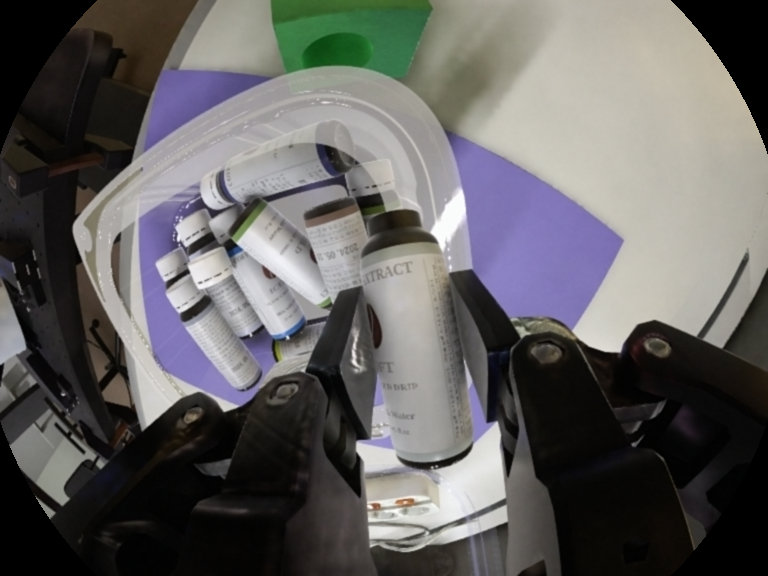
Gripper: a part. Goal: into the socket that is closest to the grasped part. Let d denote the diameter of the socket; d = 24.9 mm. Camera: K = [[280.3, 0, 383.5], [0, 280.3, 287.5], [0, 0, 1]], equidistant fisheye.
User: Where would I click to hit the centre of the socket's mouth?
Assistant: (337, 56)

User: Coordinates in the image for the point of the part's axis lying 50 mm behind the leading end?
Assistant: (425, 390)

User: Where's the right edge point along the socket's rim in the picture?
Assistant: (372, 48)

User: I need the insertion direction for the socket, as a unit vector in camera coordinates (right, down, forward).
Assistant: [-0.23, -0.97, -0.12]

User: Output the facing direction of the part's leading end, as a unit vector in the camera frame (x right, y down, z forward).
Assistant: [-0.18, -0.98, 0.12]

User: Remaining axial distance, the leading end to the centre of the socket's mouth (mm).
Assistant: 62 mm

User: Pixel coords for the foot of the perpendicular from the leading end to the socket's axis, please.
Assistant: (377, 223)

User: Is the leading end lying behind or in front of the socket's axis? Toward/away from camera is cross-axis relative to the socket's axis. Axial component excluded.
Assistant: Behind

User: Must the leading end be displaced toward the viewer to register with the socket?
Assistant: Yes

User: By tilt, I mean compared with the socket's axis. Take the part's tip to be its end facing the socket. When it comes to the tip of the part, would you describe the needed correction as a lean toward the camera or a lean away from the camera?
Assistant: Toward

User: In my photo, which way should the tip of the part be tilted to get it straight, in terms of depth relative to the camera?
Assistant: Toward the camera

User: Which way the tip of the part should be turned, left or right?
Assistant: It should be turned to the left.

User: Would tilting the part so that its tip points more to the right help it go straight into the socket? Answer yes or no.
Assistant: no

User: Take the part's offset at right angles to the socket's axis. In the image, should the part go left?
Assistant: Yes
